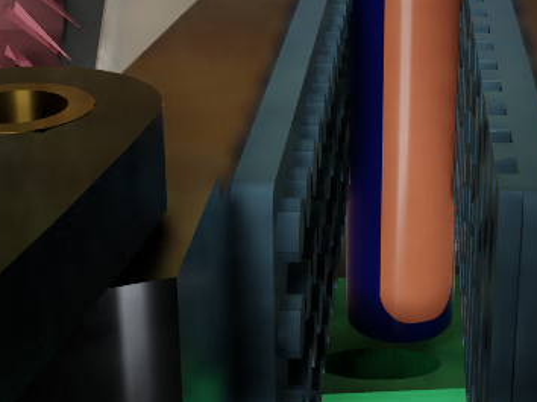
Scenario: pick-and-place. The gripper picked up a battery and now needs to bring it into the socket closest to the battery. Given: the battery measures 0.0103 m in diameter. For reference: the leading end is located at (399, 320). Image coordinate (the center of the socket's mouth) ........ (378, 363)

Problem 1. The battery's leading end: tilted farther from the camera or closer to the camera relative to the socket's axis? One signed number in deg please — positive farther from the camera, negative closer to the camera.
15

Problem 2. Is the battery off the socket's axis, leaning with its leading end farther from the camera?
Yes

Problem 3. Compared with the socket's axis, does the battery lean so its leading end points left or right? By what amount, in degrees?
Left, 1°

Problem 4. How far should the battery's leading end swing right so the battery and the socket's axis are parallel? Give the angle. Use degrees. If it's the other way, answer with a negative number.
1

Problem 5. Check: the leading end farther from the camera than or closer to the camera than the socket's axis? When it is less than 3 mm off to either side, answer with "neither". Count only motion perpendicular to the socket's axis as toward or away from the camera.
Farther

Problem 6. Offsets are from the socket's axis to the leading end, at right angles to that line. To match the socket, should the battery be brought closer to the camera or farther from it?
Closer
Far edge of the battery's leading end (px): (399, 295)
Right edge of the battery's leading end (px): (452, 321)
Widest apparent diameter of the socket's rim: 123 px
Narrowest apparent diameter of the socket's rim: 32 px
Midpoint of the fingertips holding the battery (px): (404, 69)
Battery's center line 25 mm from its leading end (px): (404, 70)
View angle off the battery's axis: 62°
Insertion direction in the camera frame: [0.00, 0.99, 0.11]
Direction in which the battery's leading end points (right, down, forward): [0.00, 0.93, 0.37]
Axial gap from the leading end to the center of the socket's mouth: 2.5 mm
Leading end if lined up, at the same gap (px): (378, 336)
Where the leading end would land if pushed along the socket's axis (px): (399, 346)
